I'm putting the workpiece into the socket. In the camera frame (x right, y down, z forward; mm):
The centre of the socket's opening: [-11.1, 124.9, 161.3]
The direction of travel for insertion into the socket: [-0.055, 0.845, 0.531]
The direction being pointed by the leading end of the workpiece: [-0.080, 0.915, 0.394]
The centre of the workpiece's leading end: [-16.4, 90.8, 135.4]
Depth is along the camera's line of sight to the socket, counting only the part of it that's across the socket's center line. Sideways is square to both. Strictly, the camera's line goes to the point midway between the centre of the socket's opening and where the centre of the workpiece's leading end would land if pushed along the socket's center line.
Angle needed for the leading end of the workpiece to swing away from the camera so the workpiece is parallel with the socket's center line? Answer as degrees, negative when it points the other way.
9

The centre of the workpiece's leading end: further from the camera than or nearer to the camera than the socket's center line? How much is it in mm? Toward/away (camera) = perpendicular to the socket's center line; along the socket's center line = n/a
3.3 mm nearer

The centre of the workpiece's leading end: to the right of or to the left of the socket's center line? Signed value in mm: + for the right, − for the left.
-7.8

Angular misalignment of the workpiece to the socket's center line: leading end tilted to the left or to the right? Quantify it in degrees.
2 deg left
